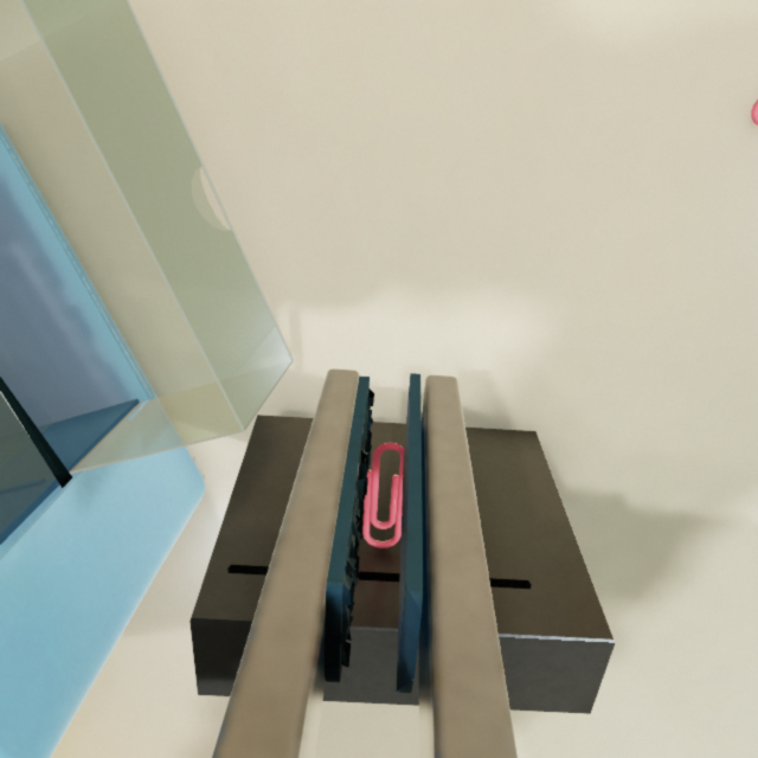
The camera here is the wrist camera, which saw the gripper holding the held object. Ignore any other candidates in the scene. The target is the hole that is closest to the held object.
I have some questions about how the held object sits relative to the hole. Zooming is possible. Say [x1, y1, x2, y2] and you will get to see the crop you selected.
[260, 410, 470, 620]
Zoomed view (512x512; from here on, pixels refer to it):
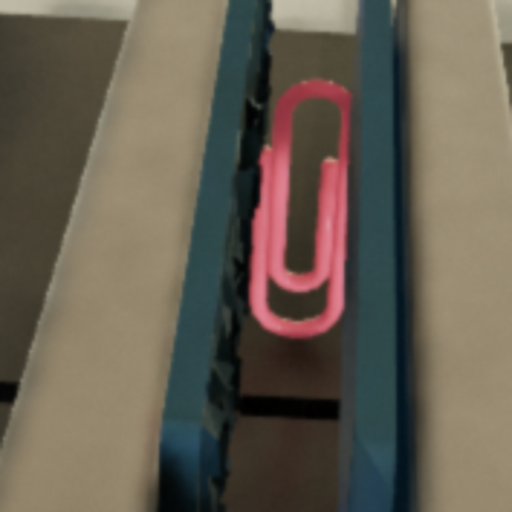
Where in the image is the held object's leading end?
(294,335)
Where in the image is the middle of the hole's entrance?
(292,407)
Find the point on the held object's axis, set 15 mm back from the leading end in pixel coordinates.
(302,213)
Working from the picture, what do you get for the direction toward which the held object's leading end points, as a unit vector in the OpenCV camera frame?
[-0.04, 0.84, 0.54]
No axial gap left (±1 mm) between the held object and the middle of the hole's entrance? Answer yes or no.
yes
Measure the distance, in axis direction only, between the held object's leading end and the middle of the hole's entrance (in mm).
0.7
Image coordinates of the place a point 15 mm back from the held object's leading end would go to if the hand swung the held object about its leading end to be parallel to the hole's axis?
(306,205)
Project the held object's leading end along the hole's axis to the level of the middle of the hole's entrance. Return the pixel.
(294,341)
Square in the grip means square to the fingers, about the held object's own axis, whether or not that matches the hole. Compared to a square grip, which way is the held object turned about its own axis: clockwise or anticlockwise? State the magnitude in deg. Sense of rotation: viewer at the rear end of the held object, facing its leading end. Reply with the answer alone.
1.6 deg anticlockwise
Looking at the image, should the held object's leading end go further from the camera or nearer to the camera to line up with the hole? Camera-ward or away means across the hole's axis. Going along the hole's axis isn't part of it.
nearer
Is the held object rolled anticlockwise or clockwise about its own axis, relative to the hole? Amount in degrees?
0.8 deg clockwise
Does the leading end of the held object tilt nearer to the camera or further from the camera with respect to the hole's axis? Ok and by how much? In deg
4.2 deg further
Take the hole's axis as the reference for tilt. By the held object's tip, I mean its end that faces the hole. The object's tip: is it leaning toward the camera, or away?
away
